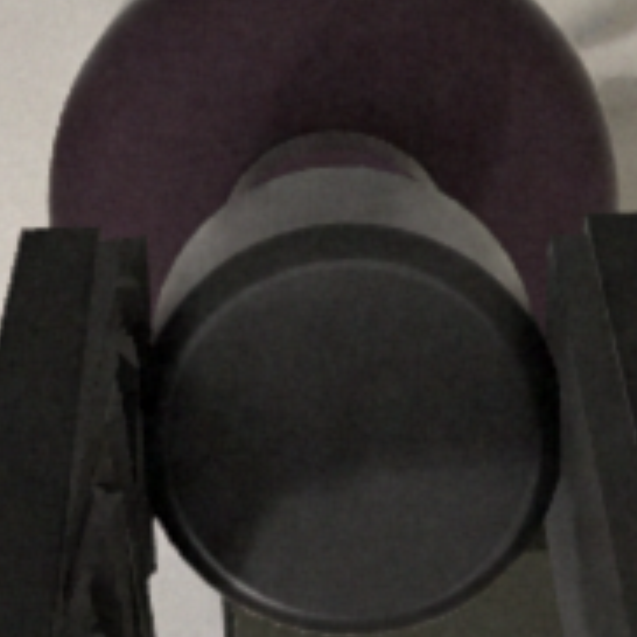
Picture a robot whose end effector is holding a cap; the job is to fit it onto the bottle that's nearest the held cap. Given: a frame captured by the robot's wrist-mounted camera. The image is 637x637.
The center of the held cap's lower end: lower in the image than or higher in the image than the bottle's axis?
higher
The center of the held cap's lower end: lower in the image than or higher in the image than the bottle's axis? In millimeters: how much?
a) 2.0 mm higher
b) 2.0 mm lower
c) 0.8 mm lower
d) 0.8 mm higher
a
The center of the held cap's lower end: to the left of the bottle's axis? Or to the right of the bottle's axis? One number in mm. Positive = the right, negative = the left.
-0.2
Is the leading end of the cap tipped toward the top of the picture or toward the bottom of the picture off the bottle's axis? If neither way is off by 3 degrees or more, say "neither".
neither
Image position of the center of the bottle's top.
(336, 270)
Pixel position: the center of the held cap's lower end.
(342, 352)
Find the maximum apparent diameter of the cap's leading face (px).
383
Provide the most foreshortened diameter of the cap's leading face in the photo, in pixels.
366
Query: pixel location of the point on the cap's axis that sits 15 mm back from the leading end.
(346, 407)
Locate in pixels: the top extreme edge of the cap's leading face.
(344, 165)
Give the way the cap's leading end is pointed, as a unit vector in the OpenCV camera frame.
[0.04, -0.16, 0.99]
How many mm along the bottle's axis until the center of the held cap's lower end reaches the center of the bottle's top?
Unclear when looking along the axis: roughly 32 to 55 mm. A side view would settle it.
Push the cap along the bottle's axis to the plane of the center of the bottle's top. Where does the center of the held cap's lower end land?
(334, 252)
